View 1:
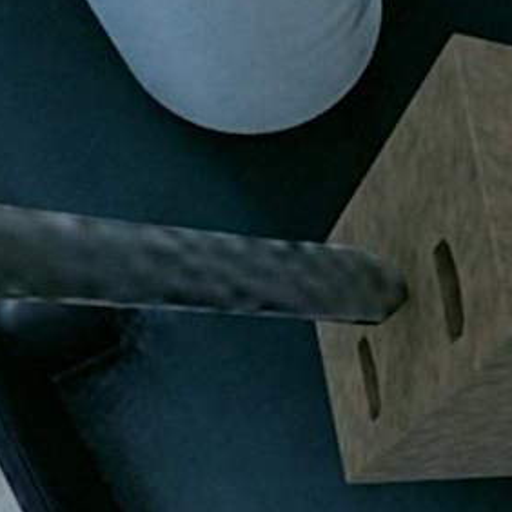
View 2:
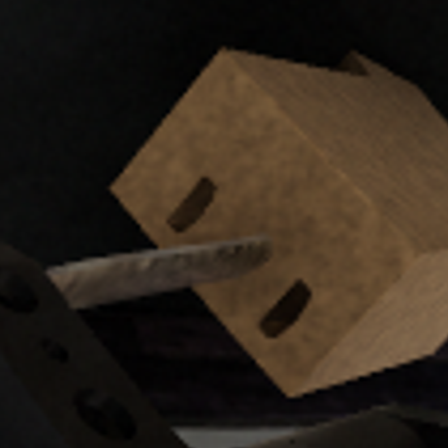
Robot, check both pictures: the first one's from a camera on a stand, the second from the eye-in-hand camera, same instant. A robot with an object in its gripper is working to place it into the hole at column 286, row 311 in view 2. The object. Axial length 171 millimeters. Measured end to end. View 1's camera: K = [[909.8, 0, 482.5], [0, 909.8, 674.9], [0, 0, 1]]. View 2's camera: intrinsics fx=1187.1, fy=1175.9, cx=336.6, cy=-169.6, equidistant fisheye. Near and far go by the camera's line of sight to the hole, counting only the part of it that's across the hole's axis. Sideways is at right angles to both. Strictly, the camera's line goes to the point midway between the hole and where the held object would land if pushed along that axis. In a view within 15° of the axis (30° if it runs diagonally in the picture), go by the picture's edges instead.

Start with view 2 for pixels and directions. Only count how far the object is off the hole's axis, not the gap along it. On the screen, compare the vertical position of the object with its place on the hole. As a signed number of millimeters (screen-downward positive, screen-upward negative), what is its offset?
-9.9 mm

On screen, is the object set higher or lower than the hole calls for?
higher

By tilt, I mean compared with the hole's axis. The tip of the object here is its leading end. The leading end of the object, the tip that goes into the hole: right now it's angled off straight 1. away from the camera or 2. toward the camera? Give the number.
1

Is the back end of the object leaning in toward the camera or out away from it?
toward

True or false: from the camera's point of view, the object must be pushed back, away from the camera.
False

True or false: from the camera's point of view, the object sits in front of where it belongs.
False

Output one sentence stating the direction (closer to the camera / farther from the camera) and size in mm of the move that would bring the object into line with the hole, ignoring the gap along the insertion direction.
Move it 1.8 mm closer to the camera.

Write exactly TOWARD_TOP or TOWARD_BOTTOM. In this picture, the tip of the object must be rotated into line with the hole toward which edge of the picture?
TOWARD_BOTTOM

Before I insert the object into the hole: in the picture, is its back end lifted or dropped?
Dropped

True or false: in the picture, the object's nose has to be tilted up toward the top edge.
False
